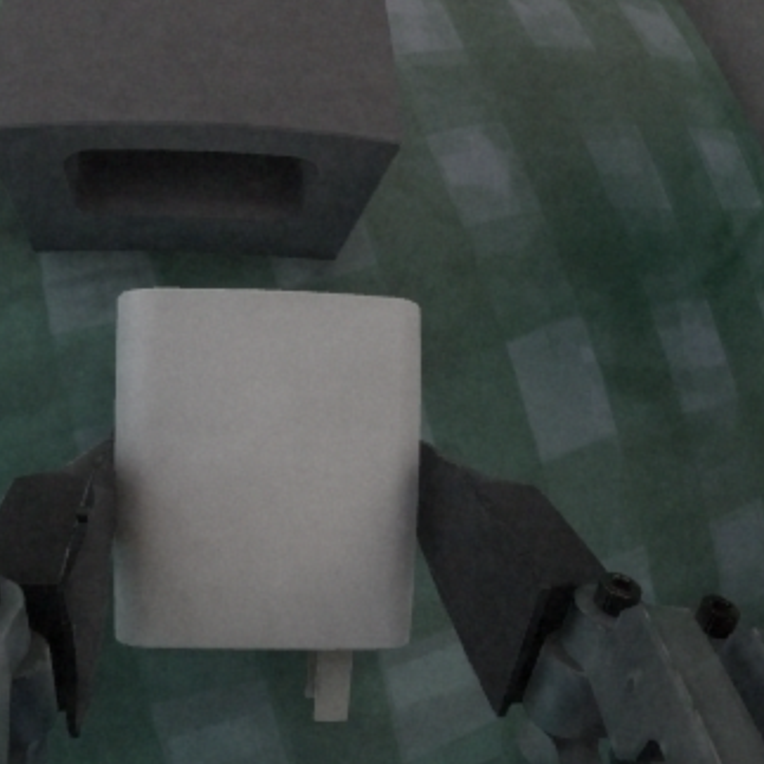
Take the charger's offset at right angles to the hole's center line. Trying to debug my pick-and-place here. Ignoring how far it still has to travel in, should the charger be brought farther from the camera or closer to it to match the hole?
Farther
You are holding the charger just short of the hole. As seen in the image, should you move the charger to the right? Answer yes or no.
No
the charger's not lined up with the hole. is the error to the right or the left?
to the right
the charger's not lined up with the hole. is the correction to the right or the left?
to the left
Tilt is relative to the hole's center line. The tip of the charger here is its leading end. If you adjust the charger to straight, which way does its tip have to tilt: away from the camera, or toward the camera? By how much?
Away from the camera, 7 degrees
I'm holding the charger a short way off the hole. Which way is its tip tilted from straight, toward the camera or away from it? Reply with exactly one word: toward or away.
toward
